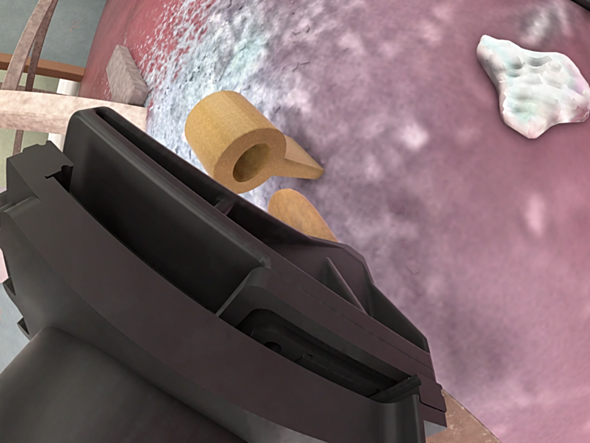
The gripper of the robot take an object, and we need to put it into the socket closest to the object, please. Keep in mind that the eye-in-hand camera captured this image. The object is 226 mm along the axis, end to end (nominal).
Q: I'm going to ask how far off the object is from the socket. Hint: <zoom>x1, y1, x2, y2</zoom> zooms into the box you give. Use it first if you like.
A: <zoom>230, 120, 380, 270</zoom>
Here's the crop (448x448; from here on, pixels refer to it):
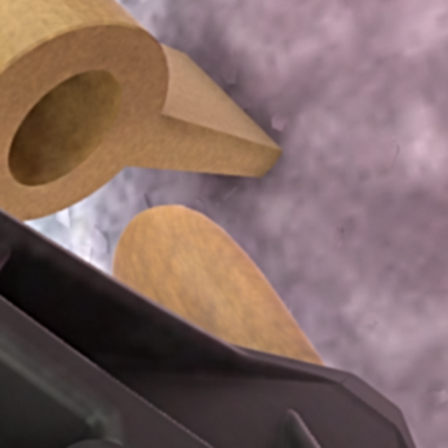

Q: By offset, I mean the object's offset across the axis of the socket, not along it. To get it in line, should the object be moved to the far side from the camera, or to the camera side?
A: To the camera side, 3.5 mm.

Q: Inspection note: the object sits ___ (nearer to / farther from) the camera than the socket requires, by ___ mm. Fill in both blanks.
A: Farther from, 3.5 mm

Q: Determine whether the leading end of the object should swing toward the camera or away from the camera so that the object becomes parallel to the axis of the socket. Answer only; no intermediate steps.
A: toward

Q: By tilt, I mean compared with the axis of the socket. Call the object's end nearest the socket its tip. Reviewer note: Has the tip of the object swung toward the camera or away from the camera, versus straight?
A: The tip has swung 11° away from the camera.

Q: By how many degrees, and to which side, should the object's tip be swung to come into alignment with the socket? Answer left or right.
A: 6 degrees, left
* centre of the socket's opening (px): (65, 129)
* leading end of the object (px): (141, 223)
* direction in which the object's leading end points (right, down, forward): [-0.44, -0.72, 0.54]
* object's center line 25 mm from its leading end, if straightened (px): (216, 314)
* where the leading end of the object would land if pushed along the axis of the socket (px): (71, 137)
